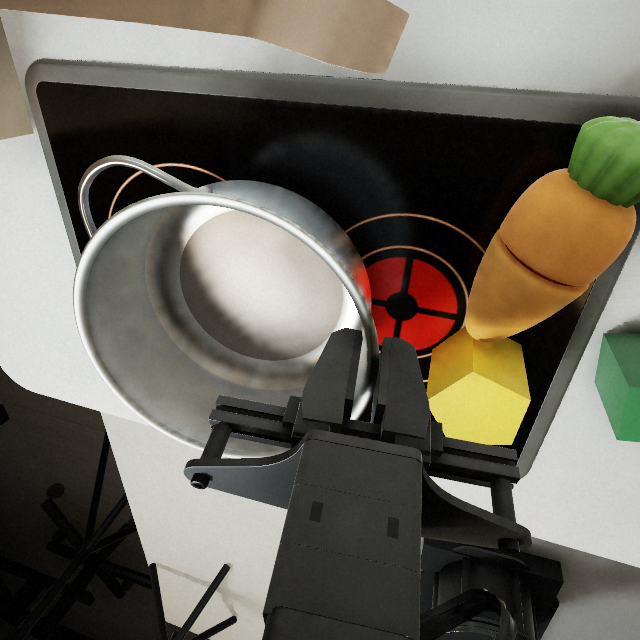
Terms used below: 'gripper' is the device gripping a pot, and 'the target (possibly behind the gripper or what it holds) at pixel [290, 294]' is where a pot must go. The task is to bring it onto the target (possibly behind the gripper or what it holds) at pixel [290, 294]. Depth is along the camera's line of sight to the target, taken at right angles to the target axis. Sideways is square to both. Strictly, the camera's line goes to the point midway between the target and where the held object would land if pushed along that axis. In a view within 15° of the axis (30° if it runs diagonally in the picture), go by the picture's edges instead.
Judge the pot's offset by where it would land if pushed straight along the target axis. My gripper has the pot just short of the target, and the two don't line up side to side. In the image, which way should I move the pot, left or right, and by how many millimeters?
Right, 13 mm
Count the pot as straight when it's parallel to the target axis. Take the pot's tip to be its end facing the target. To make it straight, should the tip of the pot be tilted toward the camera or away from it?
The tip should be tilted 5° toward the camera.
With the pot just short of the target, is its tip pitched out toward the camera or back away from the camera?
Back away from the camera
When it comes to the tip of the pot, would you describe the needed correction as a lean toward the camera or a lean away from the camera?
Toward
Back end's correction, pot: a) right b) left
b
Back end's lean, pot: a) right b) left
a
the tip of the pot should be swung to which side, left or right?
right
